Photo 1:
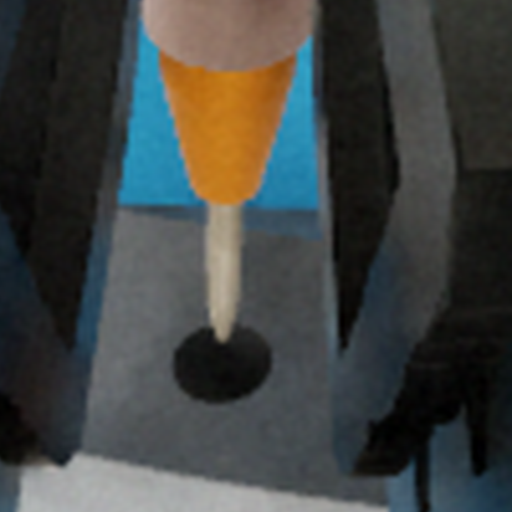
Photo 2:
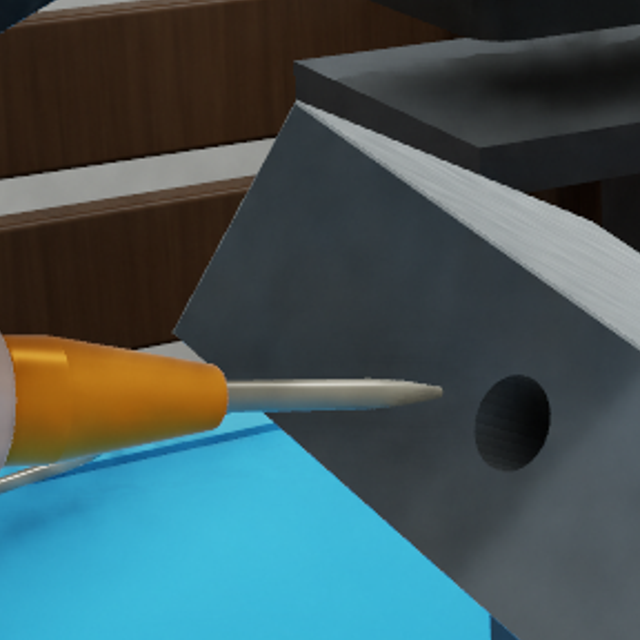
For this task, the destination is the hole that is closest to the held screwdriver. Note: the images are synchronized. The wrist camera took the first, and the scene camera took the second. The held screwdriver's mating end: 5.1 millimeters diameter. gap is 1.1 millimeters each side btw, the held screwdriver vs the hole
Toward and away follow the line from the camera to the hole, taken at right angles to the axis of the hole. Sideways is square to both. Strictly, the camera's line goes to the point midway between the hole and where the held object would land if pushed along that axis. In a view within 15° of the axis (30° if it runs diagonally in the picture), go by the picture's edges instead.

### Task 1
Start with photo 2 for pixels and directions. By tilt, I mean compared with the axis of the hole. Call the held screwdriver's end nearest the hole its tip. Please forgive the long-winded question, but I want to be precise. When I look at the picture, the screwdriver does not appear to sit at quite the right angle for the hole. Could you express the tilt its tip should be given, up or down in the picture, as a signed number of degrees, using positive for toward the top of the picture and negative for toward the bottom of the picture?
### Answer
-14.4°
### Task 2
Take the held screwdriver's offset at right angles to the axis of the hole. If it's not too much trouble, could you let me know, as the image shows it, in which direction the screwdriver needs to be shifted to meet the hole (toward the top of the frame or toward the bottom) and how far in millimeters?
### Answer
Toward the bottom of the frame, 0.7 mm
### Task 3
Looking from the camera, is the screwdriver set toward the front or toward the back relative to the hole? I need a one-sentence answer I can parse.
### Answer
It is set toward the back.
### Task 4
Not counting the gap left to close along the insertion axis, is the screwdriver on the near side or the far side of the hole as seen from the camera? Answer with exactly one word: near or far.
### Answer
far
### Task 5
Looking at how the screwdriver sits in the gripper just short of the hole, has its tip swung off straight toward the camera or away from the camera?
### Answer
Its tip has swung 13.5° toward the camera.
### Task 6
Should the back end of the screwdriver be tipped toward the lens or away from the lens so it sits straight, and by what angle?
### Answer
Toward the lens, 13.5°
